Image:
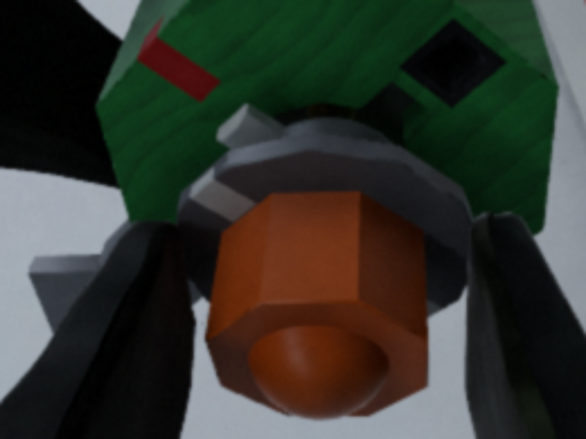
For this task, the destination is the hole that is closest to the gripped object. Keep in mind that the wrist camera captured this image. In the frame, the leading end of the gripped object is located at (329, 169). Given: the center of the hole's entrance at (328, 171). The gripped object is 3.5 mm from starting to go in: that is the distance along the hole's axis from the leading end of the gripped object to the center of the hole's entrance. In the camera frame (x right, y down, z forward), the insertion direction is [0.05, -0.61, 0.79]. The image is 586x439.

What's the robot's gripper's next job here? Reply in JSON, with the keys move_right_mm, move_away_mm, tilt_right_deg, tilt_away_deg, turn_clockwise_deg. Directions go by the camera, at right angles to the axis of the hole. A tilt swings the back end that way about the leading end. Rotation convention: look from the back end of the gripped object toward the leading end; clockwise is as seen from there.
{"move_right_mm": -0.1, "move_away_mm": 3.3, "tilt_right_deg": 0, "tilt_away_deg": -7, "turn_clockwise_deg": 0}

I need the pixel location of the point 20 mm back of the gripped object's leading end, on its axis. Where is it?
(323, 282)

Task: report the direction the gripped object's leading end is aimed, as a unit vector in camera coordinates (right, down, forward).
[0.06, -0.70, 0.71]

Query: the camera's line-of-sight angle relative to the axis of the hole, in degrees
40

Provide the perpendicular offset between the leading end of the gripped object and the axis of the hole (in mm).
3
